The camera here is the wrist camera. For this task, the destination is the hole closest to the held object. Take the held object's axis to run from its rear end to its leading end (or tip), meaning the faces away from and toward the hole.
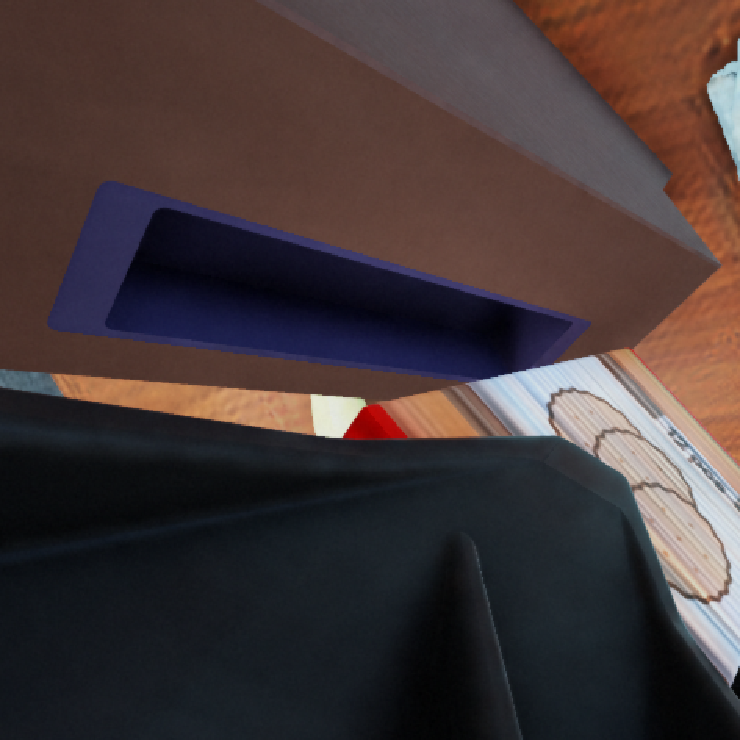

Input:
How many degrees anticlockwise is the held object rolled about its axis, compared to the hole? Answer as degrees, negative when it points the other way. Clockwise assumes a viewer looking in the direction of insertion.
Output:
1
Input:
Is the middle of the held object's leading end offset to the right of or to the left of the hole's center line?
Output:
Right
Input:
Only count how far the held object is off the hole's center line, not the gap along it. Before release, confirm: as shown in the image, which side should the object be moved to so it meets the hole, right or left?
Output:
Left
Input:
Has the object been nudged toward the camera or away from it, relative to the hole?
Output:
Away from it
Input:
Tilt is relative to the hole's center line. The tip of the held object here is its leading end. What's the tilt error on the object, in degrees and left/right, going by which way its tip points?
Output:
12° left
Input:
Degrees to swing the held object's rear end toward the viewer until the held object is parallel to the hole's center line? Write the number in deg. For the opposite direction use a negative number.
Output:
10
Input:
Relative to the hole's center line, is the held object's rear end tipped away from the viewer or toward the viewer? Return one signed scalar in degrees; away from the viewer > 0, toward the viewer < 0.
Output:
10
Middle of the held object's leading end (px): [507, 401]
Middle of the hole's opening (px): [397, 324]
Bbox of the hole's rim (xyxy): [102, 204, 574, 383]
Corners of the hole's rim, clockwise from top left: [156, 204], [574, 322], [515, 383], [102, 328]
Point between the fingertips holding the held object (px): [538, 507]
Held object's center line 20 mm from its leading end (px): [593, 497]
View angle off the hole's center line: 54°
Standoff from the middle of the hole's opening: 19.8 mm
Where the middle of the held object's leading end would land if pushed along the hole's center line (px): [454, 307]
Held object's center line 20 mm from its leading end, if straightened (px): [569, 509]
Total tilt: 16°
